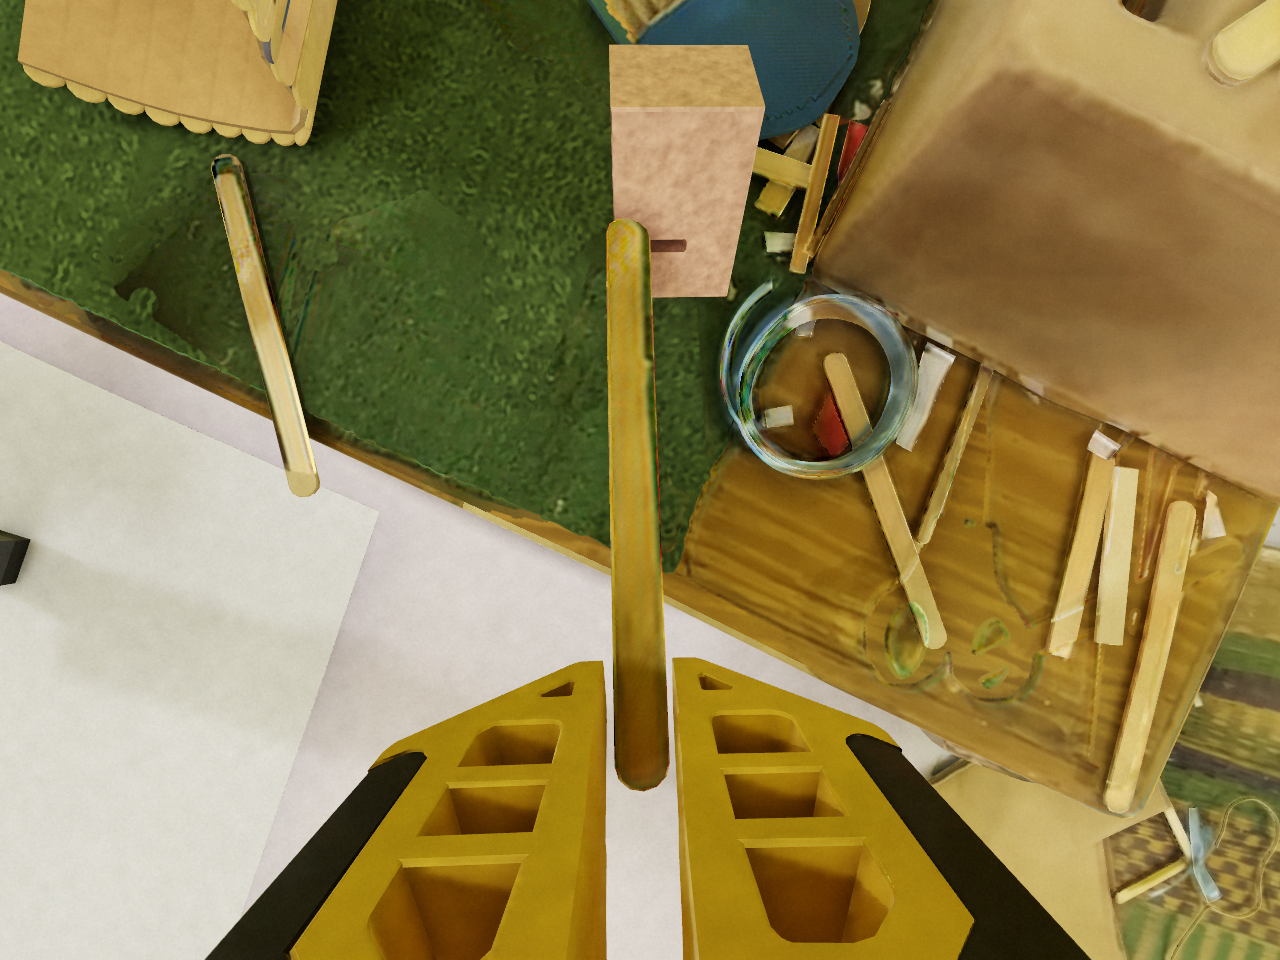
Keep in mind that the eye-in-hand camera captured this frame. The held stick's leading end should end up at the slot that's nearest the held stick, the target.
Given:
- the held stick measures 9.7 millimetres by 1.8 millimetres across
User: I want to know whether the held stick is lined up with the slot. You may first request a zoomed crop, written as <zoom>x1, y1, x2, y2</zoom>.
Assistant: <zoom>460, 70, 720, 330</zoom>
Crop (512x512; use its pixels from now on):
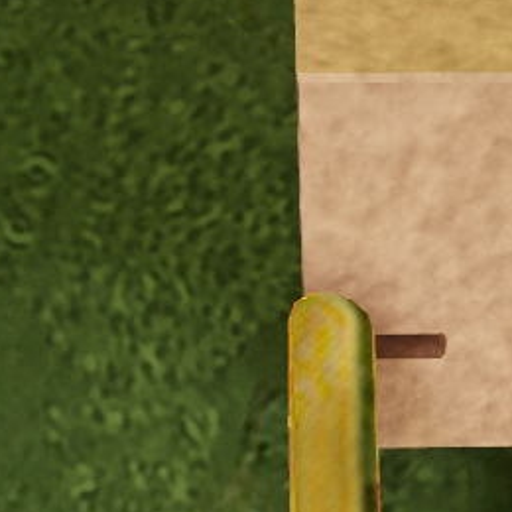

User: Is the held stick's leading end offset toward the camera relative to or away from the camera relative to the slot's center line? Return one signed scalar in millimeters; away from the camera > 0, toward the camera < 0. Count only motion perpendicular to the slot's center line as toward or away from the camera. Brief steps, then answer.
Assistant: Leading end at [330, 295], slot at [399, 346]
Gap along the axis ≈ 2.8 mm
Pushed straight in, it lands at [329, 279]
Its miss has a component of 72.7 px toward the camera
Scale that way ≈ 7.61 px/mm
Offset = 72.7 / 7.61 = 9.6 mm
Answer: -9.6

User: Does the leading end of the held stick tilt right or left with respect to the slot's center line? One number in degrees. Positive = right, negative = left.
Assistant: 2

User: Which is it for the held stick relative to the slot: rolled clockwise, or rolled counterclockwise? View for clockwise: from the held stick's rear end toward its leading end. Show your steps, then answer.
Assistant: Across its leading end, its midline runs from [299, 290] to [360, 300]
Matched to the slot, that would run from [298, 295] to [361, 295]
So it's rolled about 12° clockwise
Answer: clockwise

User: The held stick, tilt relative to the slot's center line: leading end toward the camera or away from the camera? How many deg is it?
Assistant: 16° toward

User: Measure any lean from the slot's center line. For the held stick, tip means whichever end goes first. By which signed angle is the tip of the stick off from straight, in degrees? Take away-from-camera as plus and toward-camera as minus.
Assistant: -16°
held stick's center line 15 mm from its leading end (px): [333, 414]
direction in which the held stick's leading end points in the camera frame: [-0.03, -0.97, 0.23]
